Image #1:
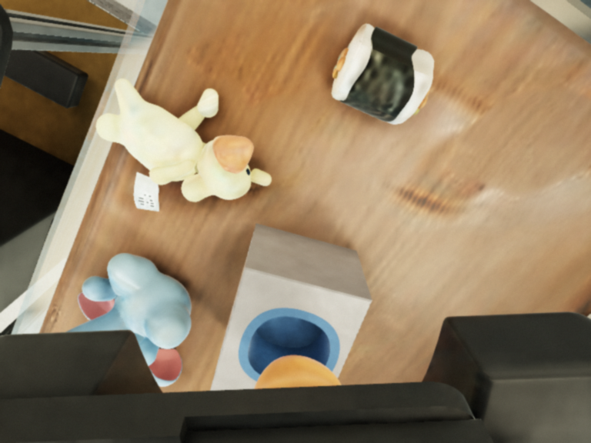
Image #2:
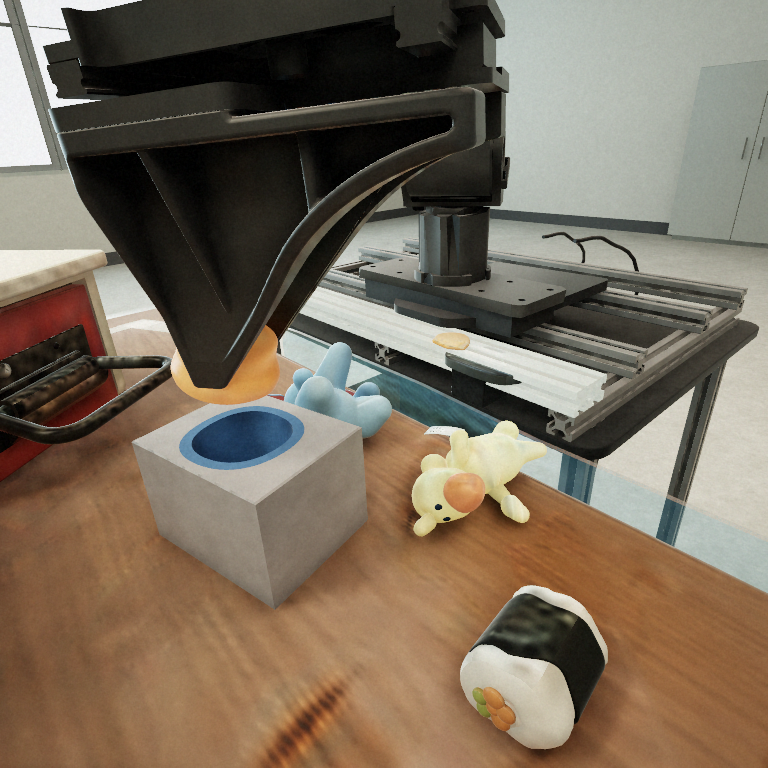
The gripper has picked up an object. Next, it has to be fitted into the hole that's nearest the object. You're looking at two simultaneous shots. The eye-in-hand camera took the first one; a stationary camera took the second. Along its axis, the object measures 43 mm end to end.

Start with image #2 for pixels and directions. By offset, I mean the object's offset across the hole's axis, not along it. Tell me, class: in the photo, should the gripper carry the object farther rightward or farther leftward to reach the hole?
It should carry it farther rightward.

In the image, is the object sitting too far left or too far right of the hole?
Left

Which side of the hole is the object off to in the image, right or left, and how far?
Left, 2 mm

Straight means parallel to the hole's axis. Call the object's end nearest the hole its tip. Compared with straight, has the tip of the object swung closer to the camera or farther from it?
farther

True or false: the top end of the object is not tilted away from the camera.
True

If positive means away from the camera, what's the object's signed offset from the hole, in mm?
-3 mm

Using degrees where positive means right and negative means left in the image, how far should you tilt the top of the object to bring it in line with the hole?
-10°

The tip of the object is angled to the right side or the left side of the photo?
It is angled to the left side.
